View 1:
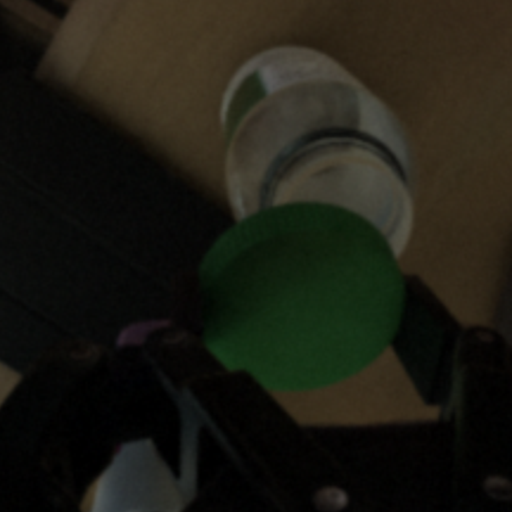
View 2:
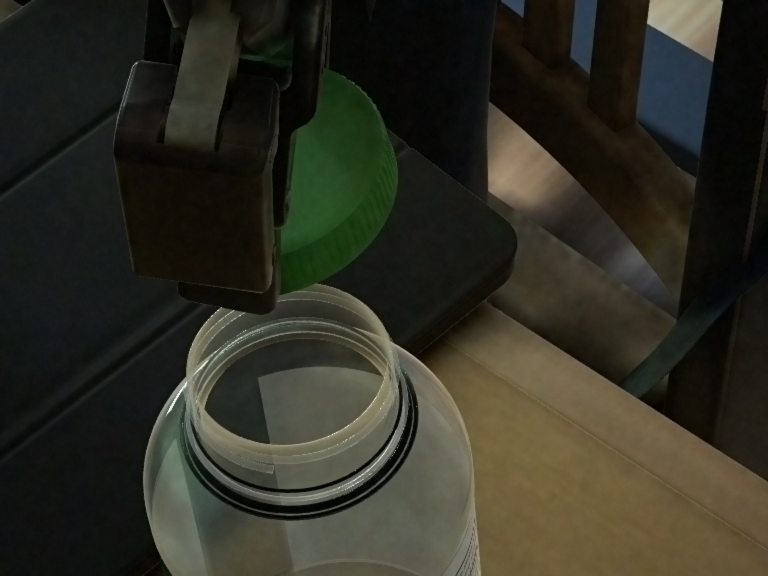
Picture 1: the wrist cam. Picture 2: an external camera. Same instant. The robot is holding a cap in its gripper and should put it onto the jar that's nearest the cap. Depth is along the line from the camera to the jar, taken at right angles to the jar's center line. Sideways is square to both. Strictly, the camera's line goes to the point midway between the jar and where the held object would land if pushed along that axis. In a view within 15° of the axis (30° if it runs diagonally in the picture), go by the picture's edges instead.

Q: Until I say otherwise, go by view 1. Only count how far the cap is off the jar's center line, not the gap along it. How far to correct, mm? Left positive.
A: -21.3 mm
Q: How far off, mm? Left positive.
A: 21.3 mm
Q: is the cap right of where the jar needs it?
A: no
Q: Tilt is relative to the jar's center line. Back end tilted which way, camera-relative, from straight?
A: Away from the camera.
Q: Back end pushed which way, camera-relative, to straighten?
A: Toward the camera.
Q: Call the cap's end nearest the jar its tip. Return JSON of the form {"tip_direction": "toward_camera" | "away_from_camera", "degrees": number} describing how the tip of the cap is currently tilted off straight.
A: {"tip_direction": "toward_camera", "degrees": 6}
